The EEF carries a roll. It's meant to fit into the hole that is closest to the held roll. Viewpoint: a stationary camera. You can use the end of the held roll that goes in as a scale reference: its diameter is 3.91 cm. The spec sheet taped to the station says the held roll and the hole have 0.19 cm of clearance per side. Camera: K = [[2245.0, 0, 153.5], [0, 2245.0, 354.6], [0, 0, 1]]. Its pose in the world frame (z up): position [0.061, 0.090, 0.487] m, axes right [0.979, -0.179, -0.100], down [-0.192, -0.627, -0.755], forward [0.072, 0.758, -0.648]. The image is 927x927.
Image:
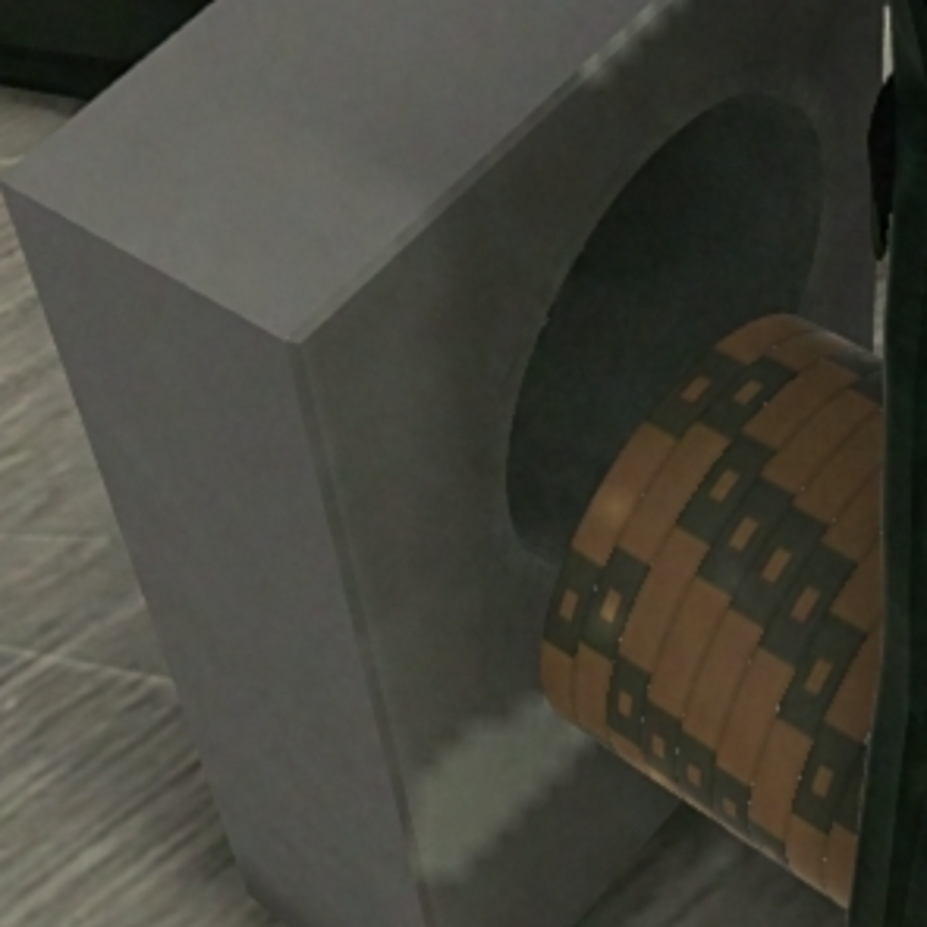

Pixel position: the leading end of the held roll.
(686,521)
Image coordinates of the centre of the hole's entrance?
(672,338)
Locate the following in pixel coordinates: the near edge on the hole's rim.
(566,273)
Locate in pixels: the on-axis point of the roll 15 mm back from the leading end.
(840,612)
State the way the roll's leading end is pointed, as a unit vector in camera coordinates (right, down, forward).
[-0.69, -0.45, 0.57]
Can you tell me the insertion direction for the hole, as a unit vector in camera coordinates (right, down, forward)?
[-0.69, -0.41, 0.59]
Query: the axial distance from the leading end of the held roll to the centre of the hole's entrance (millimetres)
4.7 mm
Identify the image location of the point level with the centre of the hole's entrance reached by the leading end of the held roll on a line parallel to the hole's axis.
(639,495)
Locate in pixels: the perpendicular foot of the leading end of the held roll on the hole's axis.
(721,362)
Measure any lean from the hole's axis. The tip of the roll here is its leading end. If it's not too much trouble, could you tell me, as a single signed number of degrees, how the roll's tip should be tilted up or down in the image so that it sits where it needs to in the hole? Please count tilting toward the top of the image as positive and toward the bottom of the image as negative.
-2°
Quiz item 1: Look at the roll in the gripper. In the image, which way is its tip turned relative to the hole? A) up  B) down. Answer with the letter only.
A
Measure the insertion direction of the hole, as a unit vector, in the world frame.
[-0.56, 0.83, 0.00]
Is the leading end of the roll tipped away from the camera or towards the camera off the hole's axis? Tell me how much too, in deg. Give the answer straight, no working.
Towards, 1 deg
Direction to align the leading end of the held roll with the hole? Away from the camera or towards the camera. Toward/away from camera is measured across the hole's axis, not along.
Towards
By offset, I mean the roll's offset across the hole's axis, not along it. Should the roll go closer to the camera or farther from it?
Closer
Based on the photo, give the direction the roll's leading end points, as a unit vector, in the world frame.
[-0.55, 0.83, 0.04]
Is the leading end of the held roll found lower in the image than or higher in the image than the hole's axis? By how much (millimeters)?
Lower, 12.9 mm
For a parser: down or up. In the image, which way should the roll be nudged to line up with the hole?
up
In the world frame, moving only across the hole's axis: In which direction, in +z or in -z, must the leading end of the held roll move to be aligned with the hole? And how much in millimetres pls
+z, 15.5 mm
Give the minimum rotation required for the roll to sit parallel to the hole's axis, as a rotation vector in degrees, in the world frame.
[-2, -1, 1]
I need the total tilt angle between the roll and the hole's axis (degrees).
2 deg
